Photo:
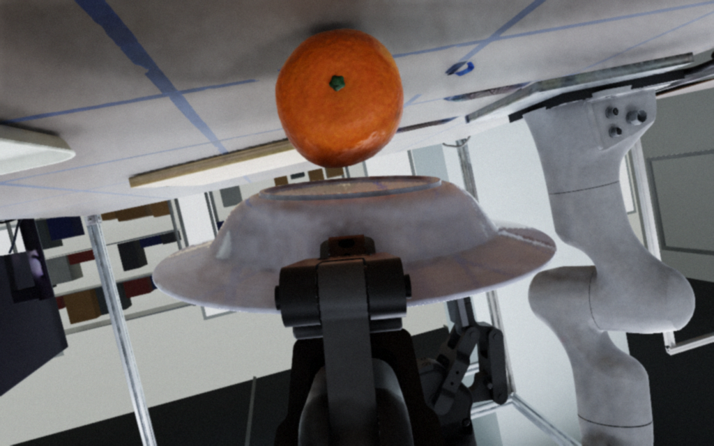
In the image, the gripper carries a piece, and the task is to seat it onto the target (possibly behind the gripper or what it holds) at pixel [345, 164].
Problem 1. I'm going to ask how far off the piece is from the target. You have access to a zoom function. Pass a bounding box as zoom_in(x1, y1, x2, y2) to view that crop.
zoom_in(230, 100, 520, 390)
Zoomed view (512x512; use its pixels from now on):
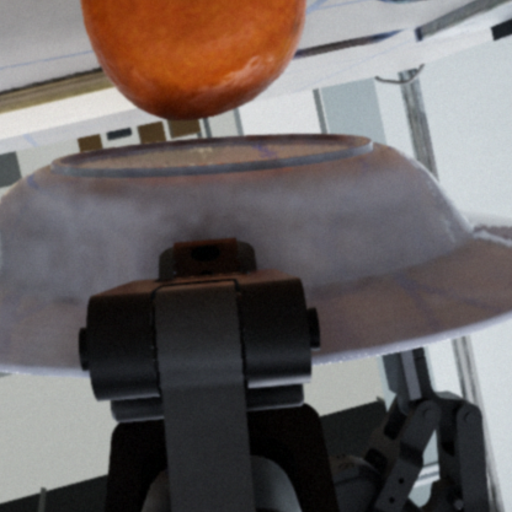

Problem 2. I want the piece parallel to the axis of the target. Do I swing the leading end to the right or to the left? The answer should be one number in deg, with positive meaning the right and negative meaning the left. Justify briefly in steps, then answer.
Leading end at (211, 148)
20 mm back along its center line: (215, 208)
If it were straight, that would be at (224, 208)
The difference has a component of 8.7 px to the left
At about 3.04 px/mm, that's 8.7 / 3.04 = 2.9 mm
Its tail end leans asin(2.9 / 20) = 8° that way, so its leading end points to the right
Final answer: -8

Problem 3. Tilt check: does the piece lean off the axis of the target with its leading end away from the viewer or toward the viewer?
toward
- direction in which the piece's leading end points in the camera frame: [-0.07, -0.98, -0.17]
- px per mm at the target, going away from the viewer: 0.2
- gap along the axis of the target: 11.6 mm
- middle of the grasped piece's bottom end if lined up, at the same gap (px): (210, 148)
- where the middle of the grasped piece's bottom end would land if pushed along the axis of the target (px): (203, 113)
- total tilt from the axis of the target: 10°
